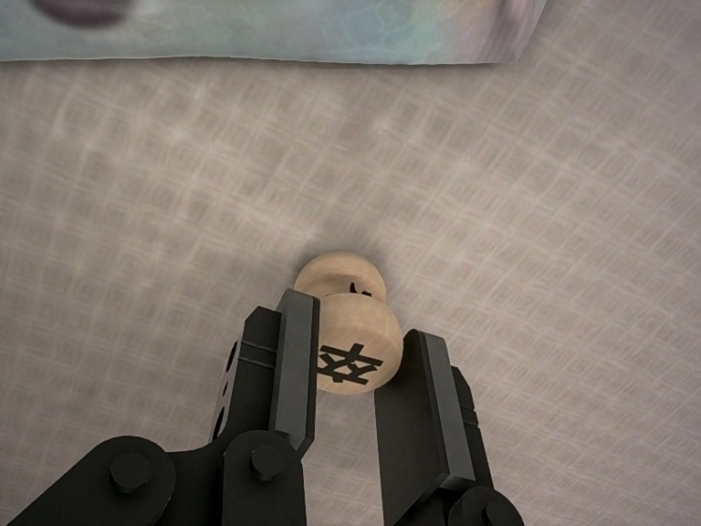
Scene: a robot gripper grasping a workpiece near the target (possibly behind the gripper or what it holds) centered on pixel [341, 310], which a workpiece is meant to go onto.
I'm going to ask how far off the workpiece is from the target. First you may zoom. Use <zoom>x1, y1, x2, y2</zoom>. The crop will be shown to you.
<zoom>250, 180, 490, 420</zoom>
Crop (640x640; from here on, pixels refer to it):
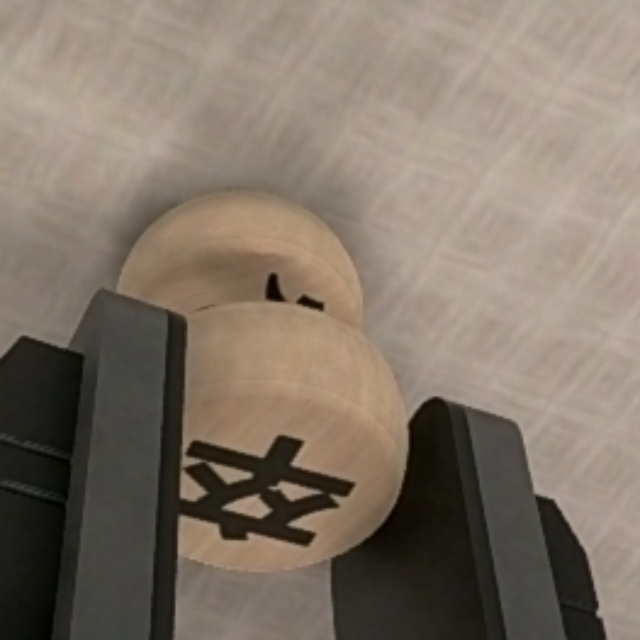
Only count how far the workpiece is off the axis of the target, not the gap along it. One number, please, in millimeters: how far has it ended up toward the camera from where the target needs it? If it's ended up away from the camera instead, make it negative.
+7 mm
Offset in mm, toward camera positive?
7 mm
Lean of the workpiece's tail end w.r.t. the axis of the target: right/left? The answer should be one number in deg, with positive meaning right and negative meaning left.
-5.8
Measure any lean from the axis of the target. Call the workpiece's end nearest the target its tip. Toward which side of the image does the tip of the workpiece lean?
Right
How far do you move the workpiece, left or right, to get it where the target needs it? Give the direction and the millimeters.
1 mm left
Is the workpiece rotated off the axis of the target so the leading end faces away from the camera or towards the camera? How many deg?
towards, 8.4°
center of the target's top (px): (242, 346)
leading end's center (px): (259, 391)
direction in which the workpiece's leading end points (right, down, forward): [0.00, -0.66, 0.75]
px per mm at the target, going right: 10.4
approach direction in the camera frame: [-0.08, -0.53, 0.84]
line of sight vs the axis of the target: 36.7°
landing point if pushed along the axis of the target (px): (246, 286)
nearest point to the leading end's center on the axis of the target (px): (255, 454)
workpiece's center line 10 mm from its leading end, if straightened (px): (269, 468)
